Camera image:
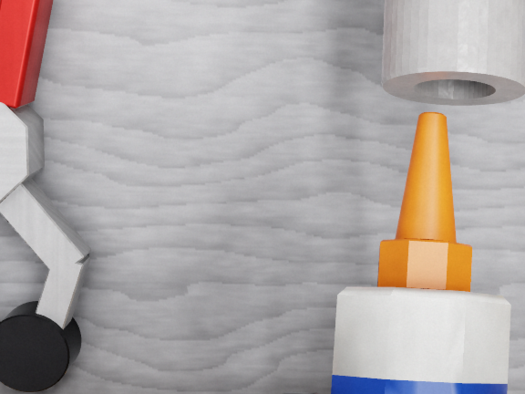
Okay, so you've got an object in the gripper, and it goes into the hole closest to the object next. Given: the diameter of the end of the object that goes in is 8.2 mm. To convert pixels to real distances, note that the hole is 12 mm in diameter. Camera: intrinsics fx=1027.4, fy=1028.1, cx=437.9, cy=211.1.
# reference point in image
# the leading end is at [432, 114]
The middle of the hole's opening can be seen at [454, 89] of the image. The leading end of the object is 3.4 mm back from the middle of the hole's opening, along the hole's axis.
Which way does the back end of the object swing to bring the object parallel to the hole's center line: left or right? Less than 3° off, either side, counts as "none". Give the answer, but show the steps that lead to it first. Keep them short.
Leading end at [432, 114]
30 mm back along its center line: [421, 321]
If it were straight, that would be at [425, 321]
The difference has a component of 4.5 px left
At about 7.03 px/mm, that's 4.5 / 7.03 = 0.6 mm
Its back end leans asin(0.6 / 30) = 1° that way, so its leading end points right
Final answer: none
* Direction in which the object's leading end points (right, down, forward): [0.05, -0.99, 0.13]
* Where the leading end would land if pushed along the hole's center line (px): [433, 91]
